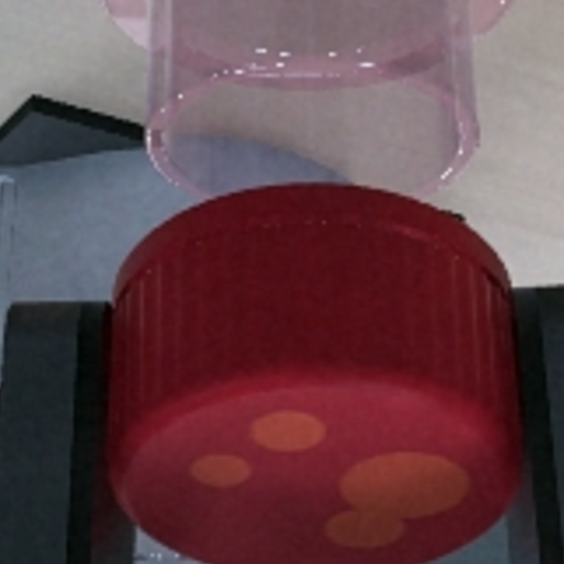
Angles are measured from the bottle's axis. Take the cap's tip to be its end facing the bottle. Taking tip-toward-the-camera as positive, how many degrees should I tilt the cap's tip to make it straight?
13 degrees
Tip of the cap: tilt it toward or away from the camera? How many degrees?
Toward, 13°
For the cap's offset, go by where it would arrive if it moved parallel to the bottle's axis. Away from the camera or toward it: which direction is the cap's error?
Away from the camera.
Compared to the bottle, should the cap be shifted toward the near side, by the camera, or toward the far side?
Toward the near side, 3.3 mm.
